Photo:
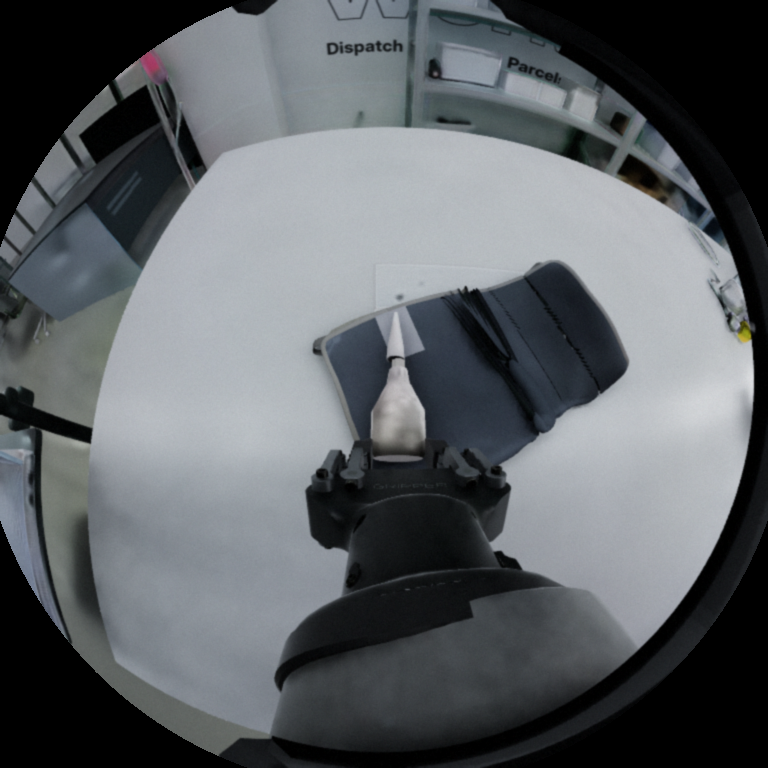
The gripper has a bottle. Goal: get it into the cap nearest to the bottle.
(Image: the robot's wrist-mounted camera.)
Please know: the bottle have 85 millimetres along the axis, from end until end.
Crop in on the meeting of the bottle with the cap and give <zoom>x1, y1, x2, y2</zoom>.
<zoom>360, 320, 460, 420</zoom>
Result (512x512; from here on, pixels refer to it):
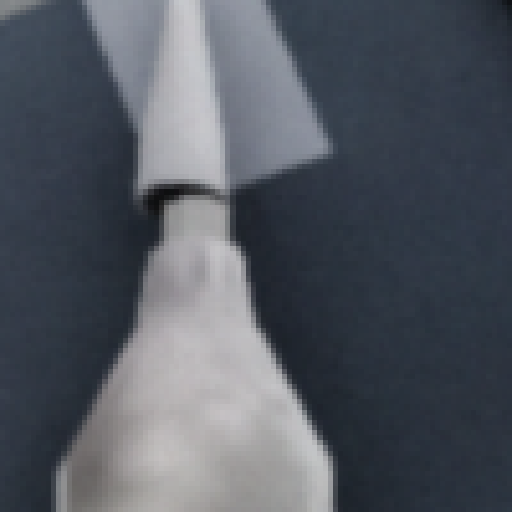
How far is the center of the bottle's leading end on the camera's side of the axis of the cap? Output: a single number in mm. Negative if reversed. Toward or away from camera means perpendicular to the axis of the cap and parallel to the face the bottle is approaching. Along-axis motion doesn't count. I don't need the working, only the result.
-2
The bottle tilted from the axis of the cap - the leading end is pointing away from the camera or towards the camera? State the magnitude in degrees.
1° away
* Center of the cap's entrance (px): (181,202)
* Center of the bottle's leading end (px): (195,211)
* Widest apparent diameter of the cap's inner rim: 78 px
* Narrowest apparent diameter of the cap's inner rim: 36 px
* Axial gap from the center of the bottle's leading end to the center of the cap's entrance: 1 mm
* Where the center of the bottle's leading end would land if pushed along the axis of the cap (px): (195,207)
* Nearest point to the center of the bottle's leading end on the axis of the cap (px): (181,206)
